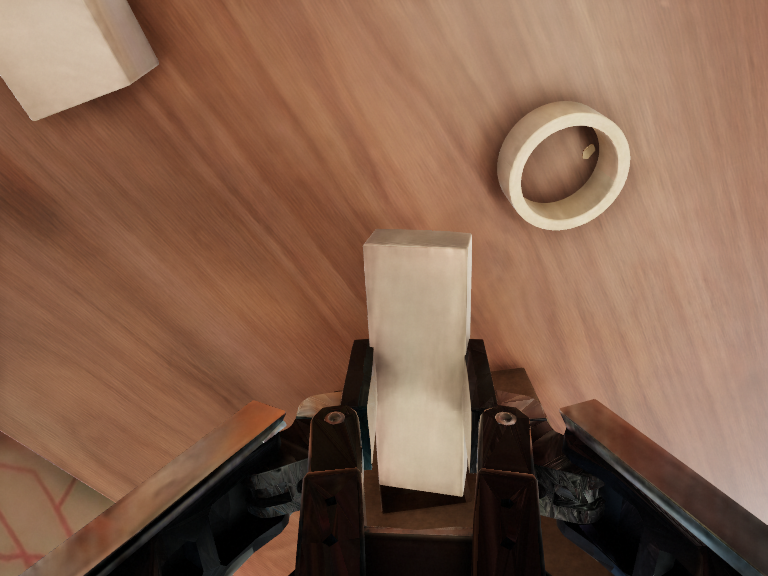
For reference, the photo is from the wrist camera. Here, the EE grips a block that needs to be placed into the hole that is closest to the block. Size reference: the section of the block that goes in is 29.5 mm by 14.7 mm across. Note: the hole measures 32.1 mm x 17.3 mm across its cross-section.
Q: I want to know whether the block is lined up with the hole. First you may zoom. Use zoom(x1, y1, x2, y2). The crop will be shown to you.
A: zoom(200, 116, 660, 576)
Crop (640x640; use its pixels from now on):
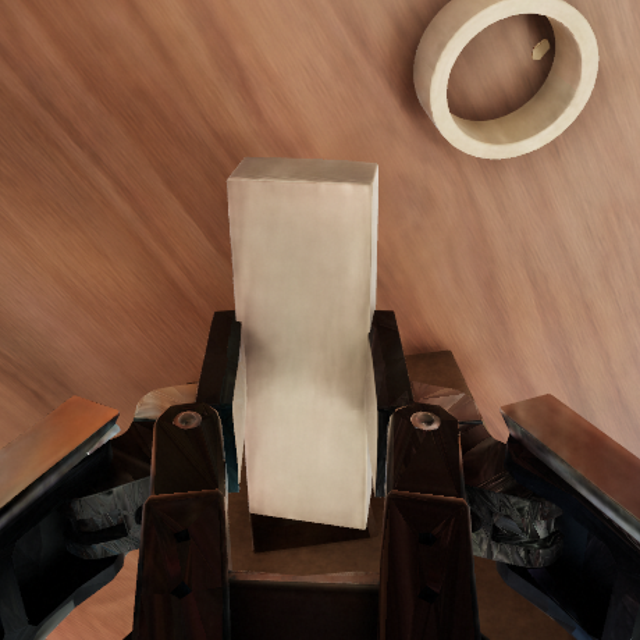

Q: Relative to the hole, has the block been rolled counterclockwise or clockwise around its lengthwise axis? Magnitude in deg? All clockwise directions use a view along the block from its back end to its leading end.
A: clockwise, 18 deg

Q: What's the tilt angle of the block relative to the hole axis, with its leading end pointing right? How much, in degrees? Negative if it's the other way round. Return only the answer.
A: -1

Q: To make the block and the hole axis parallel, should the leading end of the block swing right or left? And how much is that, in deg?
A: right, 1 deg

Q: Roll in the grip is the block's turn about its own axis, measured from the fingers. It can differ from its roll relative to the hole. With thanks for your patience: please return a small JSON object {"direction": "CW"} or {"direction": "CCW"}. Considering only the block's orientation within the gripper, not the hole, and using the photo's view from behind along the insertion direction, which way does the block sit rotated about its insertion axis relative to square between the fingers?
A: {"direction": "CW"}

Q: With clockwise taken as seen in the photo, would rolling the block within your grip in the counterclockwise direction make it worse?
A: No

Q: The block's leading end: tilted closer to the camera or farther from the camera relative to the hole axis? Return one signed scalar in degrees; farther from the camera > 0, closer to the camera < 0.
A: -9

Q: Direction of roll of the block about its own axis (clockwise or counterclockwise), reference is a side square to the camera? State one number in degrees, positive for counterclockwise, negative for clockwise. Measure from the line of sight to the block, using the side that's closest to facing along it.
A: -11

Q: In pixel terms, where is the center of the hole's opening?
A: (310, 515)

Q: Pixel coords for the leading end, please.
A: (311, 501)

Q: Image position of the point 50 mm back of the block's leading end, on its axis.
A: (306, 334)

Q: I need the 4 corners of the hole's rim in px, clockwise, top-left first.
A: (247, 496), (364, 480), (379, 536), (253, 553)

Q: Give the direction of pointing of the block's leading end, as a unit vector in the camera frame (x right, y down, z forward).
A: [0.06, 0.91, 0.42]

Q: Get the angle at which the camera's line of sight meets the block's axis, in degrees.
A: 46 deg

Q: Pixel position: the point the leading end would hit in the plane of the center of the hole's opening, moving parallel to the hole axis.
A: (312, 516)
